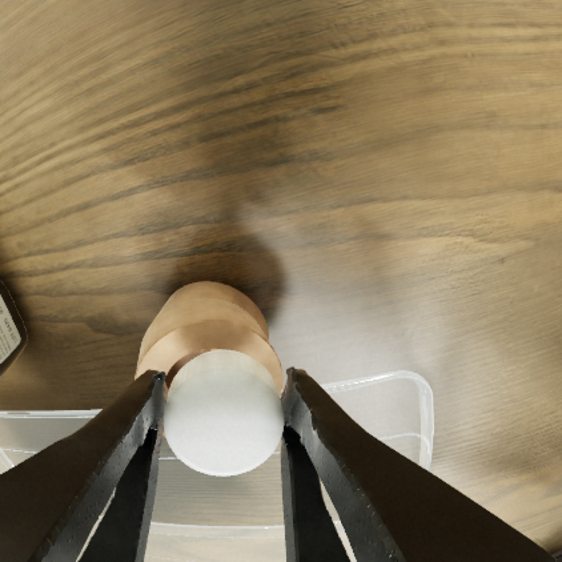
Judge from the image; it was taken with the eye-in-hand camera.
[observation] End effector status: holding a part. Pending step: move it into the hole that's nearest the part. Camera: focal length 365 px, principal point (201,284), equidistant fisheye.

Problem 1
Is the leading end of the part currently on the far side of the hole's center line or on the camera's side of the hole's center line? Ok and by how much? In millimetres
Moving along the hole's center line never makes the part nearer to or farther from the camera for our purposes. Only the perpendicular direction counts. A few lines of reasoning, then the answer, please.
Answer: Leading end at (223,397), hole at (210,390)
Gap along the axis ≈ 15.5 mm
Pushed straight in, it lands at (217,372)
Its miss has a component of 16.6 px towards the camera
Scale that way ≈ 2.58 px/mm
Offset = 16.6 / 2.58 = 6.4 mm
Final answer: camera's side, 6.4 mm

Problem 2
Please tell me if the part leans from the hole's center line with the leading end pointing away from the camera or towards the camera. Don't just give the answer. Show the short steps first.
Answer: Leading end at (223,397)
20 mm back along its center line: (224,425)
If it were straight, that would be at (233,439)
The difference has a component of 13.8 px towards the camera
At about 3.17 px/mm, that's 13.8 / 3.17 = 4.4 mm
Its tail end leans asin(4.4 / 20) = 13° that way, so its leading end points away from the camera
Final answer: away

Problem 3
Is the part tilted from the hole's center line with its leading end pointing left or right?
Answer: right
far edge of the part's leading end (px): (231,440)
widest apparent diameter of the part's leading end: 99 px
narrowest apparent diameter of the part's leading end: 91 px
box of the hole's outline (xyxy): [163, 348, 256, 427]
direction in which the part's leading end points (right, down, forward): [0.04, -0.05, 1.00]
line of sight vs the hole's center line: 31°
